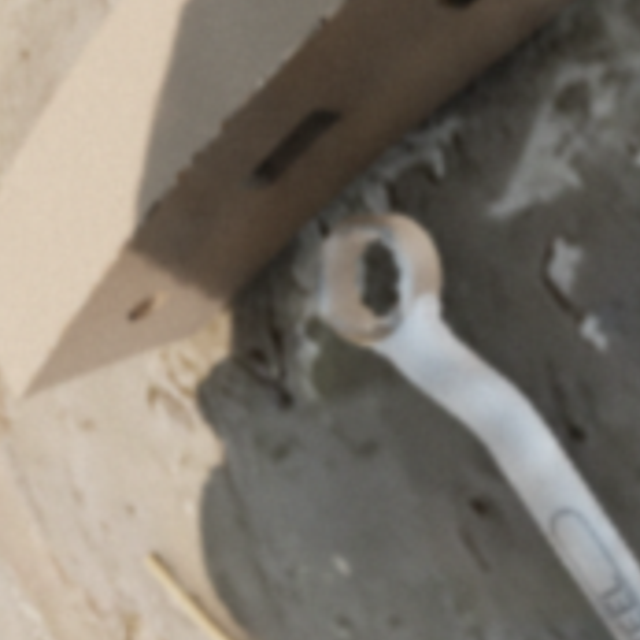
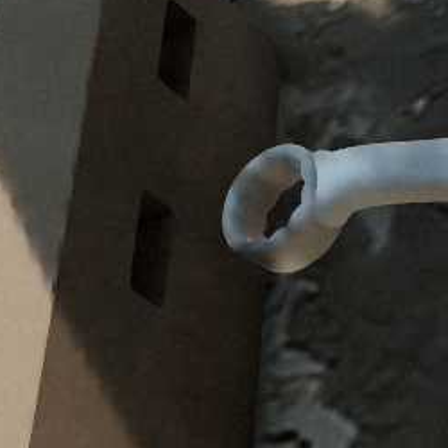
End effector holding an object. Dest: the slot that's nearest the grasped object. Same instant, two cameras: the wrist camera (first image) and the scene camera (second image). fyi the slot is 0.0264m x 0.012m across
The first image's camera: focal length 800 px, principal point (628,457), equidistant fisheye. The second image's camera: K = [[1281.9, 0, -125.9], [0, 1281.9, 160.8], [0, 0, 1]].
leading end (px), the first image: (346,228)
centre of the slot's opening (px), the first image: (289,151)
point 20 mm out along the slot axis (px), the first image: (336,227)
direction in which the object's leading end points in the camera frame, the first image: [-0.55, -0.83, -0.04]
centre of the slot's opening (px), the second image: (152,248)
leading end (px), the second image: (236,229)
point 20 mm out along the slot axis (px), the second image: (226,226)
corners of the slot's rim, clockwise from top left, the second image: (142,187), (175,211), (163,311), (128,287)
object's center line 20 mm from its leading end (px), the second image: (311,196)
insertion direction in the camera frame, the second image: [-0.64, 0.28, 0.72]
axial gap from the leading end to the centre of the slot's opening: 2.09 cm
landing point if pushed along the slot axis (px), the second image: (159,251)
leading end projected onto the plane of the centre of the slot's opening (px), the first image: (297,149)

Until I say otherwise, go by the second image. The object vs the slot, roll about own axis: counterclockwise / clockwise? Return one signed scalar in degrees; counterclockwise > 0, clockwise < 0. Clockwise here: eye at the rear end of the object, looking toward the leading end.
2

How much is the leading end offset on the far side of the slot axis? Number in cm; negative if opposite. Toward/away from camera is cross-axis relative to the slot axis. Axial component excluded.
0.23

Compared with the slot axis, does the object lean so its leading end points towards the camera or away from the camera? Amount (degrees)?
3° away
